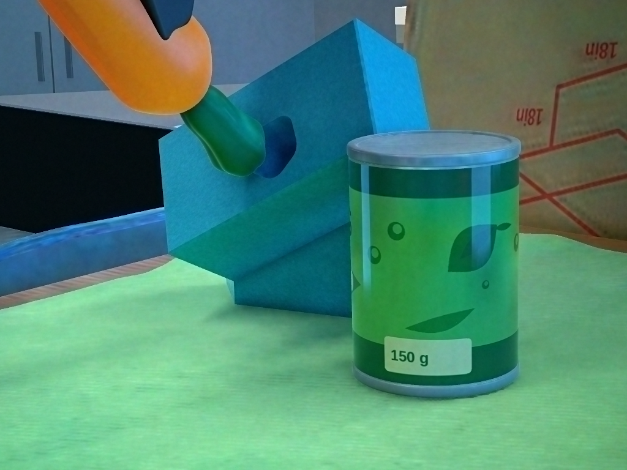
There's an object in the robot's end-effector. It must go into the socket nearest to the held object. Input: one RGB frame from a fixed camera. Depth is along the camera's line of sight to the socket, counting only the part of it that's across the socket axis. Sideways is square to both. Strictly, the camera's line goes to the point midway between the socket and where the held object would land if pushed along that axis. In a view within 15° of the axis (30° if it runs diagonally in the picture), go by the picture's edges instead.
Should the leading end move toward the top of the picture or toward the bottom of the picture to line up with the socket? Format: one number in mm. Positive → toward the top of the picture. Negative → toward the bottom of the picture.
7
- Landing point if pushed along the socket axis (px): (262, 168)
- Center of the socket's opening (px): (272, 147)
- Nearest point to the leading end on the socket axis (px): (261, 141)
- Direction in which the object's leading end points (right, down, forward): [0.51, 0.58, 0.63]
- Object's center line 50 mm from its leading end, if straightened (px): (123, 96)
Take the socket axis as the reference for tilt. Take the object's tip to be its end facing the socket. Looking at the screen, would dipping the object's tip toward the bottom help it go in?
No
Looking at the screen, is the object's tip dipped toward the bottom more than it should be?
Yes
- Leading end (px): (251, 162)
